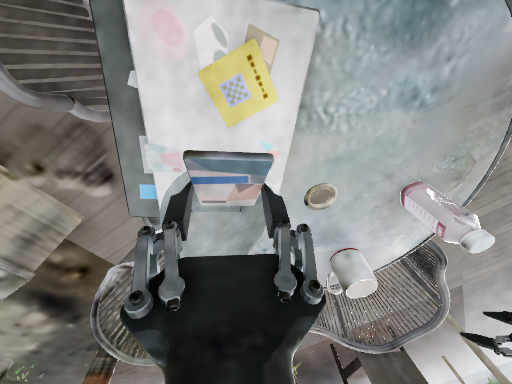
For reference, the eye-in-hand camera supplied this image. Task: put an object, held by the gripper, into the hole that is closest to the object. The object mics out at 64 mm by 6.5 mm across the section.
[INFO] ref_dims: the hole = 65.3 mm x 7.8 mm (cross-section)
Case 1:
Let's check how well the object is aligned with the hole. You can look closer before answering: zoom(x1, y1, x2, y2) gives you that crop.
zoom(150, 100, 300, 250)
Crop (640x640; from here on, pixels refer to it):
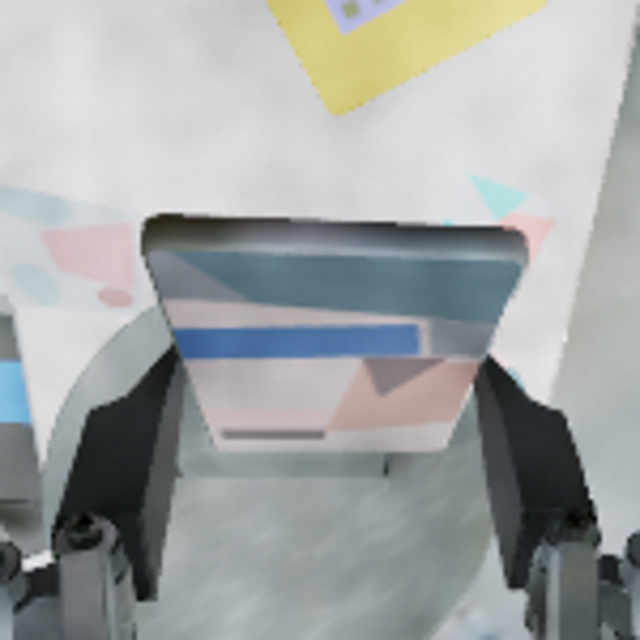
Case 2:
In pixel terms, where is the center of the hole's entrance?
(280, 464)
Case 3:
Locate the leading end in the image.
(331, 441)
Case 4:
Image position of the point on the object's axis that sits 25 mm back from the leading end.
(332, 410)
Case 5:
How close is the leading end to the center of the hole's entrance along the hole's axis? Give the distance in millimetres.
Can't tell exactly from this far: probably 7 to 34 mm. A closer look would help.
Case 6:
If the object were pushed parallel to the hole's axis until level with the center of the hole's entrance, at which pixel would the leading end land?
(331, 466)
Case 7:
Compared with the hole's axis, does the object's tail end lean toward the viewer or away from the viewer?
Toward
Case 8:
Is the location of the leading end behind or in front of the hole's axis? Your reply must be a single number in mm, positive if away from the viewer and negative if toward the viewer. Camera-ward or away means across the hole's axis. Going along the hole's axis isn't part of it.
-2.4
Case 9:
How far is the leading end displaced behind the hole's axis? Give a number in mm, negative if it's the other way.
-2.4
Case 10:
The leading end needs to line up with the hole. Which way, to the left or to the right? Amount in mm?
Left, 14.9 mm
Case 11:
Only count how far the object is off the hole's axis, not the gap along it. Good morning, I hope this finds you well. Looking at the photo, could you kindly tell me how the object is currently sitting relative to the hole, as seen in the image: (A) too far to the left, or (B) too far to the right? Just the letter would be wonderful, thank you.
B
